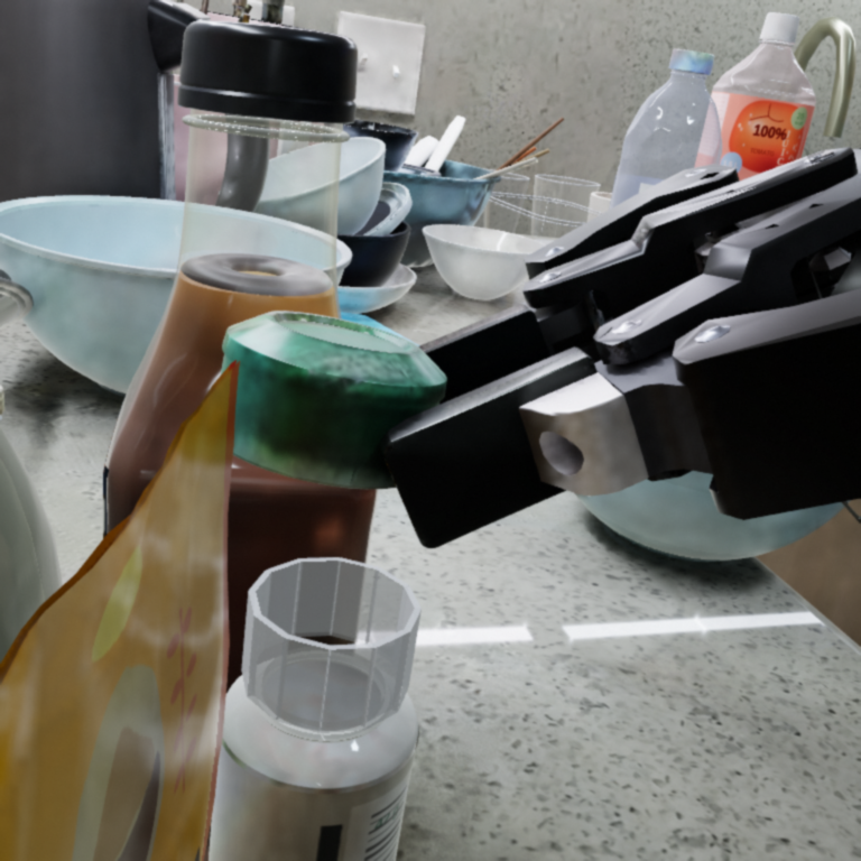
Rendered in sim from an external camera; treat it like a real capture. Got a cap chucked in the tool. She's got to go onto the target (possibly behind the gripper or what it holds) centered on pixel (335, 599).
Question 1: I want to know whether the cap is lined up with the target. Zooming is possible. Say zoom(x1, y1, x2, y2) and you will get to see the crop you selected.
zoom(60, 340, 520, 800)
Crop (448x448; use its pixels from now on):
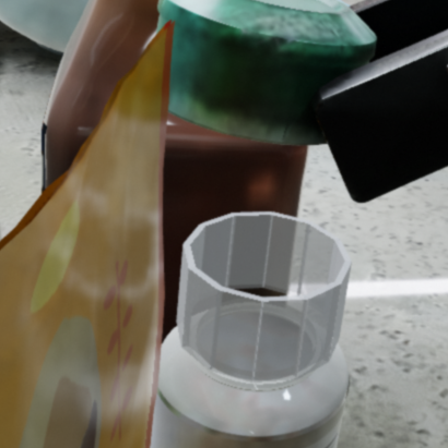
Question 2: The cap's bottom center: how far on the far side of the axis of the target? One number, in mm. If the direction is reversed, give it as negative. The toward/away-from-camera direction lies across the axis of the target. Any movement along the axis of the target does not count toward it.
1.4
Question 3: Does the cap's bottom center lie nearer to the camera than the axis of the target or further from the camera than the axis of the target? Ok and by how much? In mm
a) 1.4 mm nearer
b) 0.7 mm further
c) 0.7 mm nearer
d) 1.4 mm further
d
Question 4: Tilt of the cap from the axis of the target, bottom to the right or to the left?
Left
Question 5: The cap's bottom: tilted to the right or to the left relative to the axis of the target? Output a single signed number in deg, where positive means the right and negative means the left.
-5
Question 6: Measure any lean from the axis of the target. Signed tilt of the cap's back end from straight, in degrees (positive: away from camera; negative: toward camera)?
+6°
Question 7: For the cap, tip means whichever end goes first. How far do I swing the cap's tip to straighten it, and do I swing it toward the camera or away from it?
6°, away from the camera
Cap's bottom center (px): (250, 108)
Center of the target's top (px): (268, 252)
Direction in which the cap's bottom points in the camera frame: [-0.23, 0.94, 0.25]
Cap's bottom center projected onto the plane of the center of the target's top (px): (235, 245)
